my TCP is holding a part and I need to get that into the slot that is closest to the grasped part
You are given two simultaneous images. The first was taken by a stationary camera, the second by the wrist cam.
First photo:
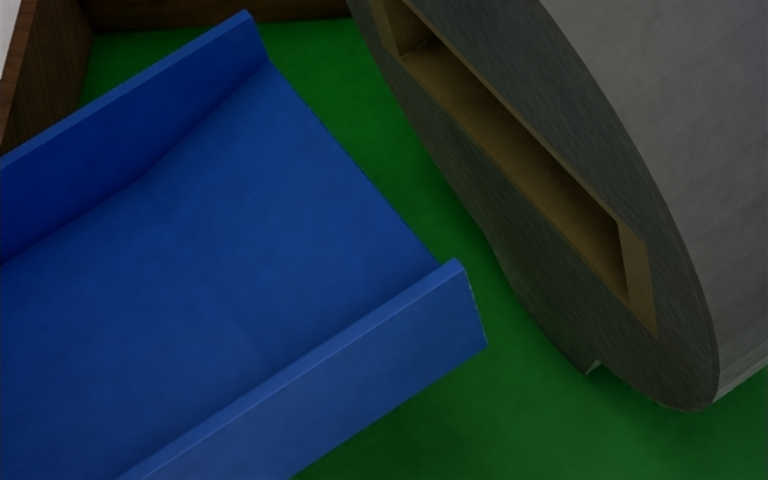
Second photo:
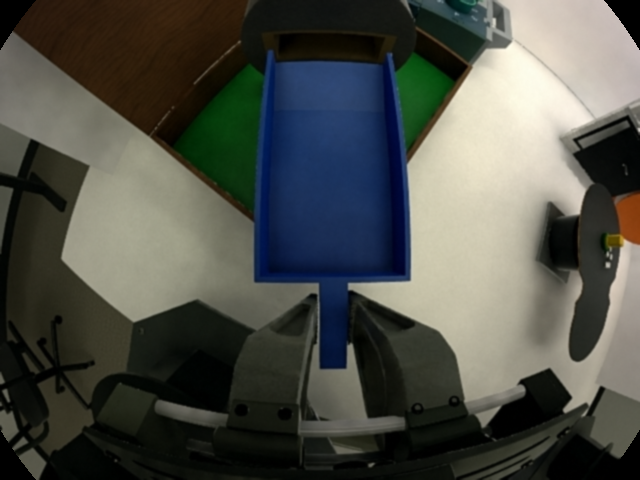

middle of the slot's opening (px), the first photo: (497, 131)
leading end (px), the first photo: (362, 170)
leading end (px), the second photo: (329, 61)
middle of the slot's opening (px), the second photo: (328, 45)
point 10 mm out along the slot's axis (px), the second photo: (329, 54)
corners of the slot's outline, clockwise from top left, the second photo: (273, 34), (385, 37), (377, 60), (277, 58)
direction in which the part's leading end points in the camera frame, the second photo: [0.00, -1.00, 0.05]
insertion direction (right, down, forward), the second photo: [-0.01, -1.00, 0.04]
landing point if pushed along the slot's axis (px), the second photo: (328, 34)
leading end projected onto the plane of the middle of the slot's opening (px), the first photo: (484, 90)

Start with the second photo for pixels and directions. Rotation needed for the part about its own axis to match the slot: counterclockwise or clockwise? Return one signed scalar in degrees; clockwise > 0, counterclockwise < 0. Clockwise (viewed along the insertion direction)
1

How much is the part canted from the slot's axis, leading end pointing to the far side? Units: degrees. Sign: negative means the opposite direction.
1

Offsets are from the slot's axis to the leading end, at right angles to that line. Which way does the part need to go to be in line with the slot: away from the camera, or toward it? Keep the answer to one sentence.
It needs to go away from the camera.
